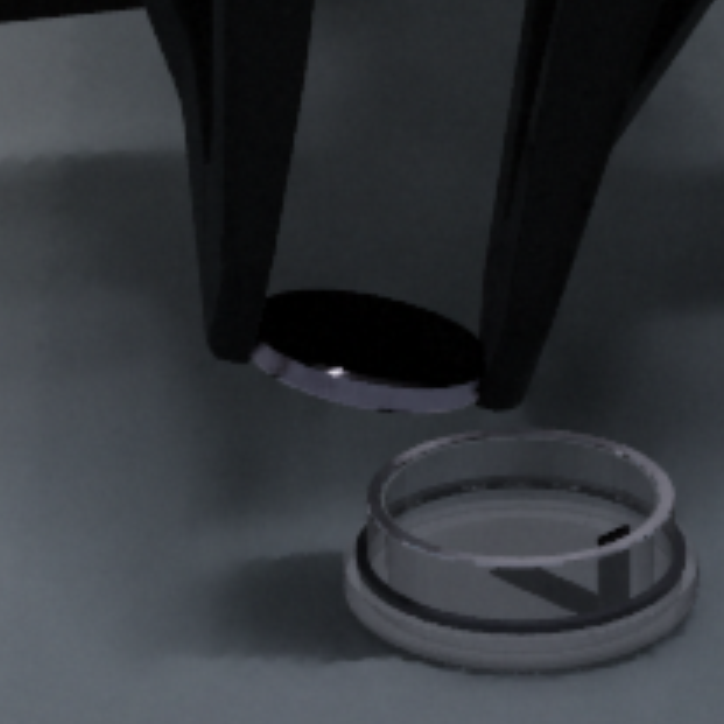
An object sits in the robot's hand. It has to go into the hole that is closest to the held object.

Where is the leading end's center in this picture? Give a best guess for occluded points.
[363, 371]
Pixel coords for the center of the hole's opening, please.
[520, 494]
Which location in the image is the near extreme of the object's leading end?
[363, 416]
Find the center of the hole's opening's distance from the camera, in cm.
32.5 cm
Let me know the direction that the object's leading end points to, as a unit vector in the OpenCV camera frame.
[-0.18, 0.92, 0.34]
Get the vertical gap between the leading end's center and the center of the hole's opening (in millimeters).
13.6 mm
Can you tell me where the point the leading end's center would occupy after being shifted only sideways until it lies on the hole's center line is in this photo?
[519, 344]
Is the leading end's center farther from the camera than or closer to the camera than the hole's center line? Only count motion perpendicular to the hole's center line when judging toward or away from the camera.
Closer
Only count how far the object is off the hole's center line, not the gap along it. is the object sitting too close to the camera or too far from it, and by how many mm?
too close to the camera, 4.8 mm
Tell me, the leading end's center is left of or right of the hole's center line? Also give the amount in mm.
Left, 12.6 mm
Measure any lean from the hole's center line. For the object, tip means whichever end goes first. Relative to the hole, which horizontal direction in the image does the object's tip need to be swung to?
Right
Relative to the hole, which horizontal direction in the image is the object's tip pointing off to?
Left
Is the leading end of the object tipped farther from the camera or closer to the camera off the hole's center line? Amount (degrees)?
Closer, 4 degrees
